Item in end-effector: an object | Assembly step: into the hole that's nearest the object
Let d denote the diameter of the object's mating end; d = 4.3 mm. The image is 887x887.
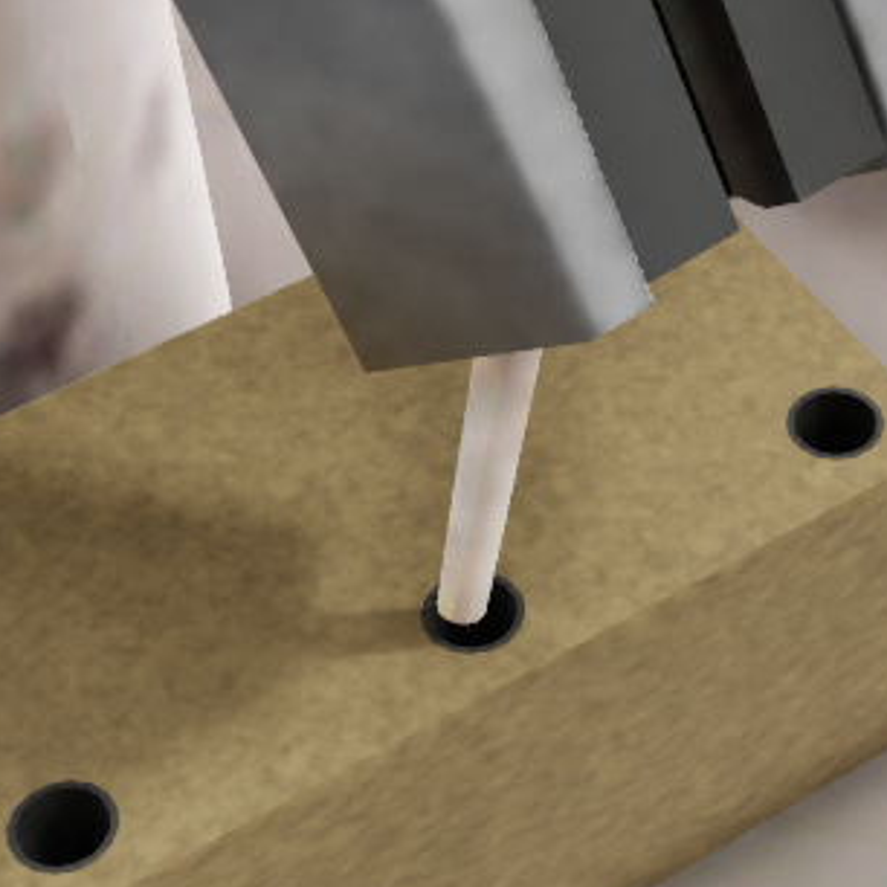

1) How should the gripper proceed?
Swing the object's tail end 12.4° left and 9.8° toward the camera, pivoting on its bottom. Shift the object 1 mm right. Then push it straight in.
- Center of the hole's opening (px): (473, 612)
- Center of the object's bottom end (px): (461, 607)
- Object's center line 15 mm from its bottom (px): (491, 428)
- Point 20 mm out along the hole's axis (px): (448, 411)
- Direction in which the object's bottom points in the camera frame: [-0.19, 0.75, 0.64]
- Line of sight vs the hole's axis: 37.7°
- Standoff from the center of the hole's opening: 1 mm
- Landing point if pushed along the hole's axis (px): (463, 619)
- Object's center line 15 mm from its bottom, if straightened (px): (442, 458)
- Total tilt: 15.7°
